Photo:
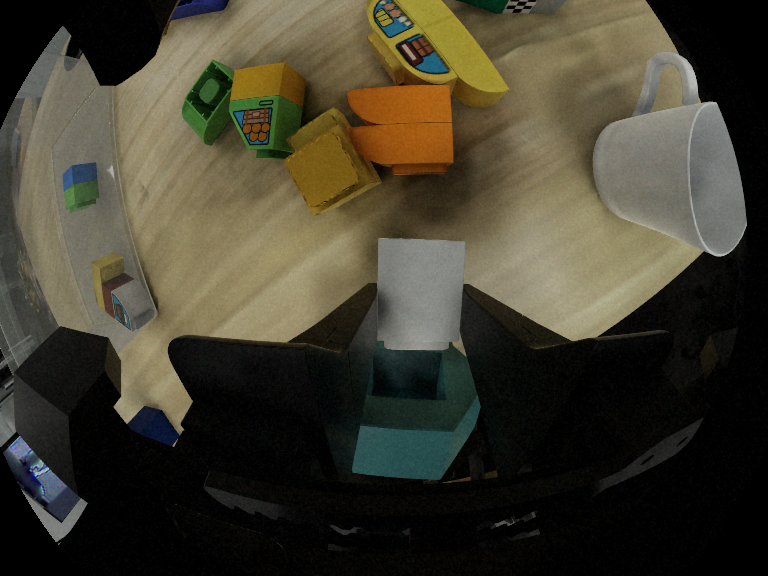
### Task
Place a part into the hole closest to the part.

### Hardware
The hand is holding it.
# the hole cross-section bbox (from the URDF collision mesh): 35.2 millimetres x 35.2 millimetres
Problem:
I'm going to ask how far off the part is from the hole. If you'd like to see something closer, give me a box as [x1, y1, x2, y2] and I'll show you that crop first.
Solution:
[290, 260, 530, 500]
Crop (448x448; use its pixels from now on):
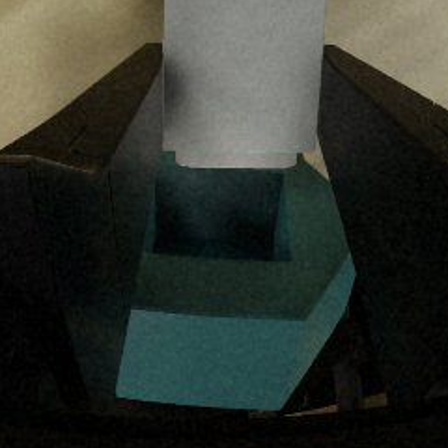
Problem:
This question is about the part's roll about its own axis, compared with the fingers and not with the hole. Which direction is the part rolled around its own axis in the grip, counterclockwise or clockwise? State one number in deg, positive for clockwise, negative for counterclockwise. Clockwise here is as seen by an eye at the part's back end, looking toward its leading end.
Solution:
1
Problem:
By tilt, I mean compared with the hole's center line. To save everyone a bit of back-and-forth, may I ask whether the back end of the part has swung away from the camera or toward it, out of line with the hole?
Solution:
Away
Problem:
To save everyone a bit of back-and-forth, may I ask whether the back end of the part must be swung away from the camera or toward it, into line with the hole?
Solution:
Toward
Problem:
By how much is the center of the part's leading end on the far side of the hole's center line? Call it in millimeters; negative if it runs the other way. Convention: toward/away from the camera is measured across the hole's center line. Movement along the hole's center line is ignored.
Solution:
3.8
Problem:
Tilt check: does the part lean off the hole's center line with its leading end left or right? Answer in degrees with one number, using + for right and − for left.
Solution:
1
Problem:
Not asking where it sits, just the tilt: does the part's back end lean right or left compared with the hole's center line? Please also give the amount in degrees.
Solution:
Left, 1 degree
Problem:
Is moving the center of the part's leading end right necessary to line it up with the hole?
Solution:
No
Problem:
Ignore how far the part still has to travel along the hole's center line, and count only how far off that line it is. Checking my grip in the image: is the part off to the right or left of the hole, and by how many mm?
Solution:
Right, 3.2 mm
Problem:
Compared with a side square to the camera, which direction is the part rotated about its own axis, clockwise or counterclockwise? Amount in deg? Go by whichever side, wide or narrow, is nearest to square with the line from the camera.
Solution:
Counterclockwise, 5 degrees
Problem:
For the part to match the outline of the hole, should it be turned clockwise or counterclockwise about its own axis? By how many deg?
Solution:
Clockwise, 5 degrees
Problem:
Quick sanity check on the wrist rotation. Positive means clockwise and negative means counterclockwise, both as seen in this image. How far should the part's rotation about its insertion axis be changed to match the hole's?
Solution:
5°
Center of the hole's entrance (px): (215, 209)
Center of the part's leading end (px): (232, 147)
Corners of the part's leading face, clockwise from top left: (178, 128), (279, 130), (298, 169), (174, 167)
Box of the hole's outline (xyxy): [131, 165, 291, 262]
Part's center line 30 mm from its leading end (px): (238, 19)
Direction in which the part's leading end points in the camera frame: [-0.02, 0.98, 0.18]
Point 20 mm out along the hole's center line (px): (219, 139)
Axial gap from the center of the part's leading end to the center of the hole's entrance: 15.9 mm
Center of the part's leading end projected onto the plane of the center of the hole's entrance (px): (228, 200)
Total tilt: 11 degrees
